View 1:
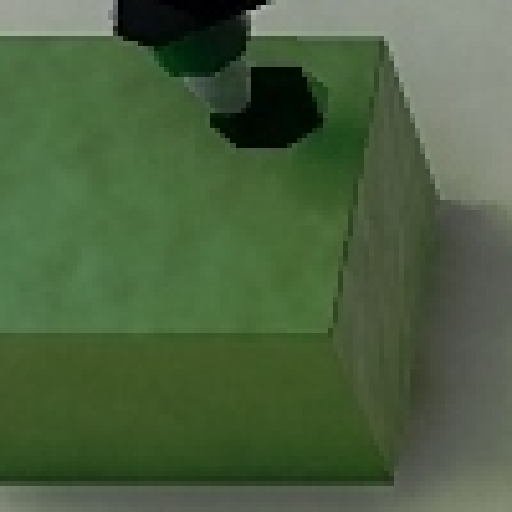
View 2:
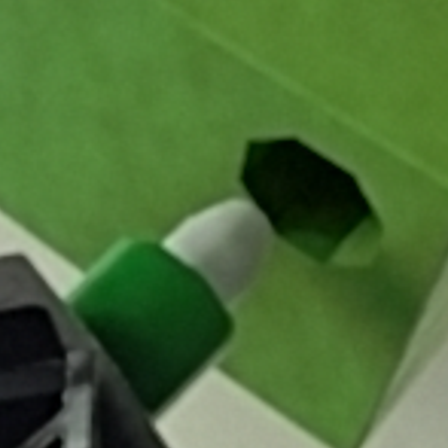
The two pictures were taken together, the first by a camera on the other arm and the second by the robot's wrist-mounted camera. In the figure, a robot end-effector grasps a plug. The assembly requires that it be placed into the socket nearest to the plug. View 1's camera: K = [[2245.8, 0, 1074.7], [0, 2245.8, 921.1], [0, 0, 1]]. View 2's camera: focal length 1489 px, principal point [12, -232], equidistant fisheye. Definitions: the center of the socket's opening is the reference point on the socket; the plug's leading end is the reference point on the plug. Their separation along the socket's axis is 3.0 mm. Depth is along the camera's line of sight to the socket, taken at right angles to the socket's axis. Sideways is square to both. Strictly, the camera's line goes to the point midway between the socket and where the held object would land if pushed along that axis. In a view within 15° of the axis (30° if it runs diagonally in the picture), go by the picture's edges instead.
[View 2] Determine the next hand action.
Move the plug 2.5 mm to the right and 2.9 mm nearer to the camera. Then guide it straight in.

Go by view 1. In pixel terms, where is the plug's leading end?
[231, 100]

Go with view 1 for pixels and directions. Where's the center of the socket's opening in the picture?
[269, 107]

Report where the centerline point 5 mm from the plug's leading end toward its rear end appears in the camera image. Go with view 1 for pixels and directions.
[214, 67]

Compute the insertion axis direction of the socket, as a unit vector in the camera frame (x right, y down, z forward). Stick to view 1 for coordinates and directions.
[-0.01, 0.44, 0.90]

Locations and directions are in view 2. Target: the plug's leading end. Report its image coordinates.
[251, 220]

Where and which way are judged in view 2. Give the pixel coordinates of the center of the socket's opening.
[309, 204]

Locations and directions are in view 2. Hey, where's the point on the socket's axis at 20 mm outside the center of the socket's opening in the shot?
[150, 377]

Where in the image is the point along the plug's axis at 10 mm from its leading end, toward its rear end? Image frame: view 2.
[169, 302]

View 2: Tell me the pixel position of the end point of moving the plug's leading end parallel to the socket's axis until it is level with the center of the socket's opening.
[273, 197]

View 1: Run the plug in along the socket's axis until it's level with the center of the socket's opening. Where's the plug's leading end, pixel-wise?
[239, 120]
